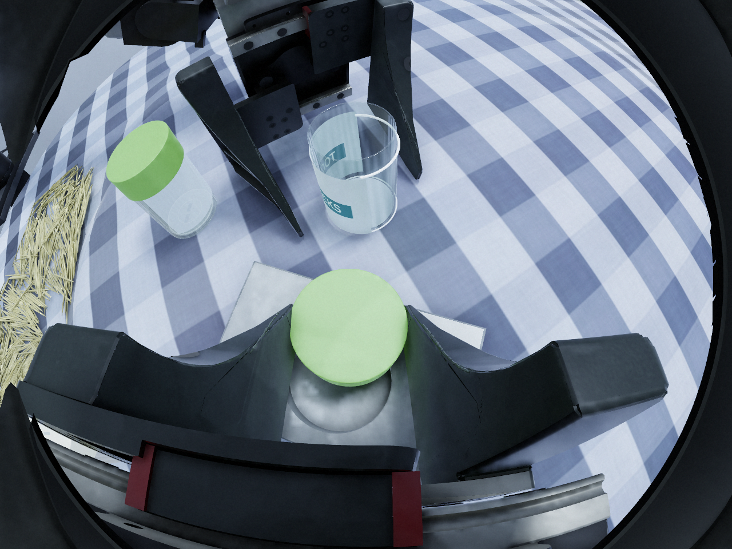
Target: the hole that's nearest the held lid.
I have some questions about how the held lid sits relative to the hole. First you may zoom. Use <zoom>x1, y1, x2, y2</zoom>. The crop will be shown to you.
<zoom>140, 150, 490, 500</zoom>
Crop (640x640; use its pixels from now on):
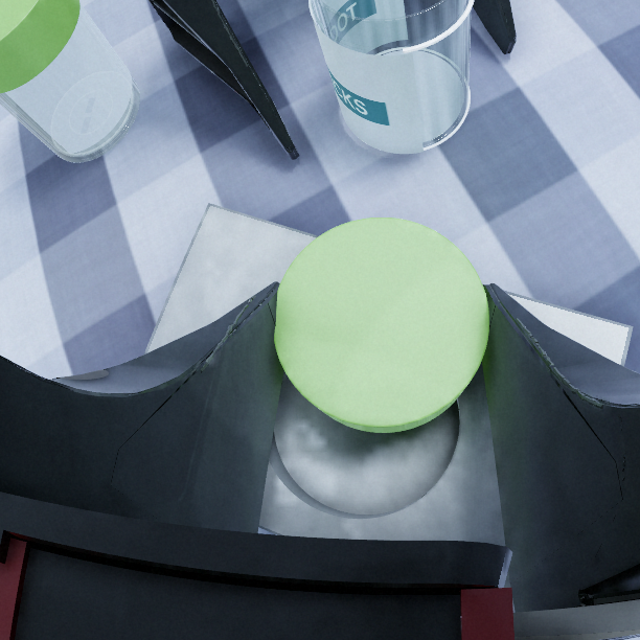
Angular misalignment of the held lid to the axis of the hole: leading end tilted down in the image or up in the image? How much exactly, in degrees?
1° down
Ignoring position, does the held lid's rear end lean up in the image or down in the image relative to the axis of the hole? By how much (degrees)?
1° up
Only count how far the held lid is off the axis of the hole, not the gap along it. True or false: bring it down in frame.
True
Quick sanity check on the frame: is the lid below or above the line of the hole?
Above
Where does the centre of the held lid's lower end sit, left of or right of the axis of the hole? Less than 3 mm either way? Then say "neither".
Right
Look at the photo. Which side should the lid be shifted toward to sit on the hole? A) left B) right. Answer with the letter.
A
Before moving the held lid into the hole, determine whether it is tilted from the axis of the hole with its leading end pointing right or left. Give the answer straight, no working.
Left
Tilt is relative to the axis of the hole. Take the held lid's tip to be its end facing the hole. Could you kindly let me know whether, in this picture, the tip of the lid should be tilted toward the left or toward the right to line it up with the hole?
The tip should be tilted toward the right.
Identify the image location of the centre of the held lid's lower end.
[383, 337]
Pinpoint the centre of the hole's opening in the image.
[357, 418]
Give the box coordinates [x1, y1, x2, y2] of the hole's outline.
[260, 319, 460, 518]
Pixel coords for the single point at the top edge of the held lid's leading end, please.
[384, 248]
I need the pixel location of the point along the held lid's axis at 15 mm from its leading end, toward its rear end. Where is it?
[381, 324]
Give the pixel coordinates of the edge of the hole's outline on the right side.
[460, 417]
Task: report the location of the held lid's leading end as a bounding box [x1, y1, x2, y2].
[288, 248, 477, 432]
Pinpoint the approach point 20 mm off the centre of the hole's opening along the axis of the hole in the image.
[343, 412]
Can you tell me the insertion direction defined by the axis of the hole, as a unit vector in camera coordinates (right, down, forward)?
[0.07, 0.37, 0.93]
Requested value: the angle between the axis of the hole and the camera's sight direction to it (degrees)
10
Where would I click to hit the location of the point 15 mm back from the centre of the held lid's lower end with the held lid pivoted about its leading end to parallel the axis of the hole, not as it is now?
[375, 324]
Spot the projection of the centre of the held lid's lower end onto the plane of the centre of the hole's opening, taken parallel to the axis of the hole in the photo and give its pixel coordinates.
[385, 341]
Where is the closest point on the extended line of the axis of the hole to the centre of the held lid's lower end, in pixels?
[353, 416]
